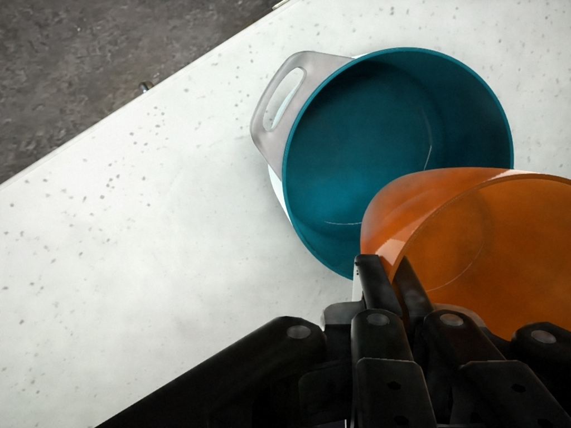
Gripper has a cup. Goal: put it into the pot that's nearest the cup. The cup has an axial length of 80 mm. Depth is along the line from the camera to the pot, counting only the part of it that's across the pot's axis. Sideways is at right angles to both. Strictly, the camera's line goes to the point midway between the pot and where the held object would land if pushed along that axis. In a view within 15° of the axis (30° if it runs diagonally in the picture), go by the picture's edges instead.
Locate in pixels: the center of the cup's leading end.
[417, 229]
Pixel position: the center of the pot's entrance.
[401, 173]
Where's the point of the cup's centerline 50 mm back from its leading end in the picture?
[469, 272]
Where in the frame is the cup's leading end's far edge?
[463, 255]
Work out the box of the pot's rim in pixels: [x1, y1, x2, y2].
[285, 51, 509, 283]
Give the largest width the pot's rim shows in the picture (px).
237 px
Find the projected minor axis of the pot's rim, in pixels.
218 px
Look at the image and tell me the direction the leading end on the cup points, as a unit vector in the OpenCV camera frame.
[-0.13, -0.26, 0.96]
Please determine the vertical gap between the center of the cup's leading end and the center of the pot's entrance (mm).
32.4 mm
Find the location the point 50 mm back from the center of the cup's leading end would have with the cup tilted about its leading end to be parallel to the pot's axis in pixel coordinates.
[475, 268]
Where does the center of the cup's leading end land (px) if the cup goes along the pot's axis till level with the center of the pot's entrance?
[391, 211]
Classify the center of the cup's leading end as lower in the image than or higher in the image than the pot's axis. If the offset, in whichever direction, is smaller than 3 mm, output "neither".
lower
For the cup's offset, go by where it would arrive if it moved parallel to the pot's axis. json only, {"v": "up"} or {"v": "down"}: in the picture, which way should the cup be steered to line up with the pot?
{"v": "up"}
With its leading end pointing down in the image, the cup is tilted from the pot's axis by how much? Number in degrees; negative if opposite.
-2
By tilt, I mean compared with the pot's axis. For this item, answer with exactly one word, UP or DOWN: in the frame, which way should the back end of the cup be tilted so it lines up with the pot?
UP
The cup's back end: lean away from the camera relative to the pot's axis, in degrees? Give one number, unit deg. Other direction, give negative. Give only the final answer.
-1
